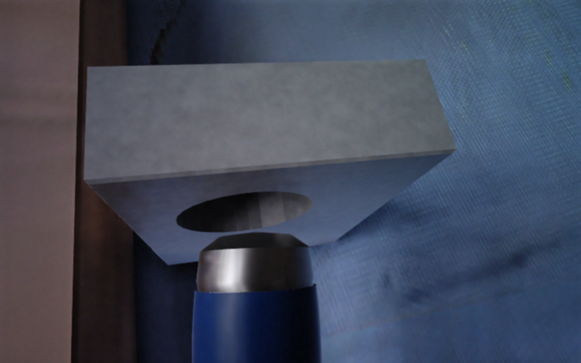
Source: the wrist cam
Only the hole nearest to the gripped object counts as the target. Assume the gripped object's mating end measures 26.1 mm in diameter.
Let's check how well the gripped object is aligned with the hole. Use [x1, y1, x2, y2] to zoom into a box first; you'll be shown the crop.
[140, 63, 440, 363]
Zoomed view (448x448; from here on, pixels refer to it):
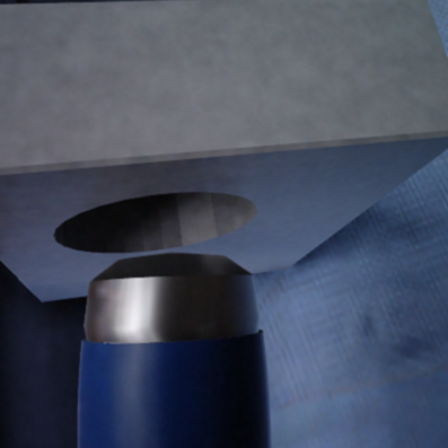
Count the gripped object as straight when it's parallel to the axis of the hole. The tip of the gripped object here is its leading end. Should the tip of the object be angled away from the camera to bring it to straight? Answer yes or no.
yes
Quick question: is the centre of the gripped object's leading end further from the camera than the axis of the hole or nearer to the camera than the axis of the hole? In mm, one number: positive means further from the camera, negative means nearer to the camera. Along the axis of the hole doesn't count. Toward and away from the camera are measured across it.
-2
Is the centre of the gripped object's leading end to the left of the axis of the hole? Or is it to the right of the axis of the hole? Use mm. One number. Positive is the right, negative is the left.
2
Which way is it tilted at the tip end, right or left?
right
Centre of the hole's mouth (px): x=158, y=227
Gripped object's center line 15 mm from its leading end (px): x=174, y=355
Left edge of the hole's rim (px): x=55, y=241
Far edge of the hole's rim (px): x=162, y=249
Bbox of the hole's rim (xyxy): [53, 192, 257, 253]
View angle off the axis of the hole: 75°
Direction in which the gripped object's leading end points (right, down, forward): [-0.04, -0.98, 0.21]
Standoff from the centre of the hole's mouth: 5 mm
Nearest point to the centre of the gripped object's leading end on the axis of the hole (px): x=162, y=255
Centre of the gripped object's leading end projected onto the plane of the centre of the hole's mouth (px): x=168, y=223
